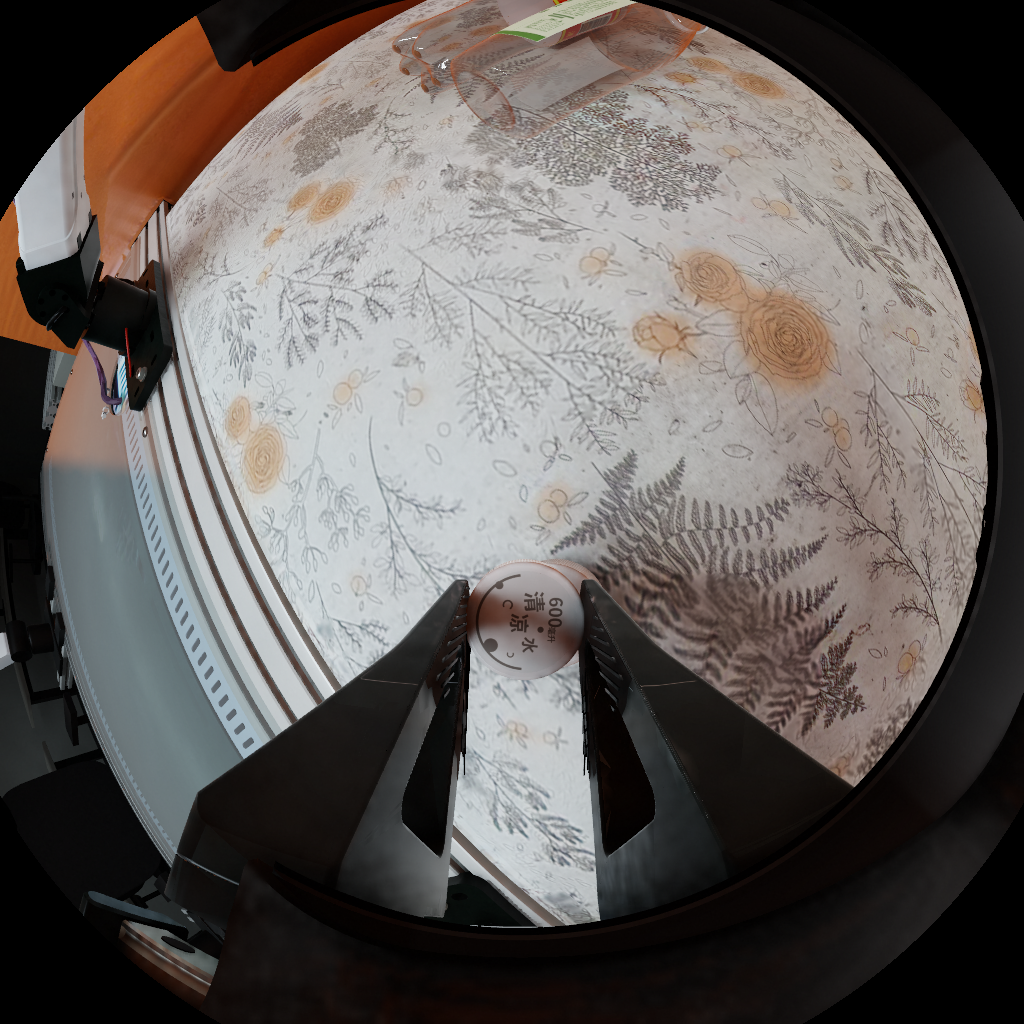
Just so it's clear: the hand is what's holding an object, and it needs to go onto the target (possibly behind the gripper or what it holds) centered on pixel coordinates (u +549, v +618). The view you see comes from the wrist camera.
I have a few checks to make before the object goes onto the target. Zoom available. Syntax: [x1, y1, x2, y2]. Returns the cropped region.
[390, 440, 680, 730]
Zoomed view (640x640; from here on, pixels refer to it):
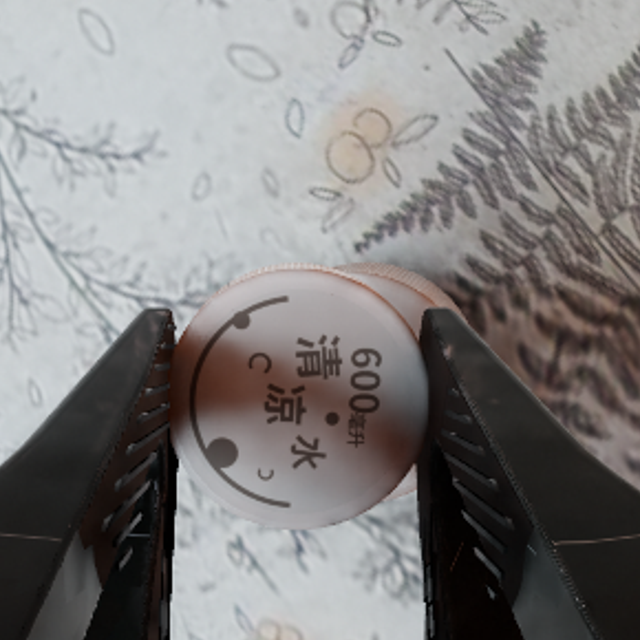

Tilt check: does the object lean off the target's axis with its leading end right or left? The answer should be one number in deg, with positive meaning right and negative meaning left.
-14

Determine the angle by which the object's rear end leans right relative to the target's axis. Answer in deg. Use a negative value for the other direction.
14

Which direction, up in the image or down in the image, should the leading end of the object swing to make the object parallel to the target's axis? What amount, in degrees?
4° up

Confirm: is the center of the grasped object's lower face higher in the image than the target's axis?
Yes

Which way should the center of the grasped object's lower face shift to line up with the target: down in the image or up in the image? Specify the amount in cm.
0.88 cm down
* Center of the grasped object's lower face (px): x=296, y=383
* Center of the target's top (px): x=352, y=393
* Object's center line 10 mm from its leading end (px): x=297, y=395
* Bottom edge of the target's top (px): x=350, y=506
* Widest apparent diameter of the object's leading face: 242 px
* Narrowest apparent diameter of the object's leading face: 235 px
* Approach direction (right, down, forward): [0.26, 0.03, 0.96]
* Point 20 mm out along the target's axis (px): x=327, y=425
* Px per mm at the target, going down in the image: 6.1
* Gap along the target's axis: 3.39 cm
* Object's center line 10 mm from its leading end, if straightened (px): x=274, y=402
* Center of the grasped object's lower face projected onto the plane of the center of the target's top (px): x=346, y=338
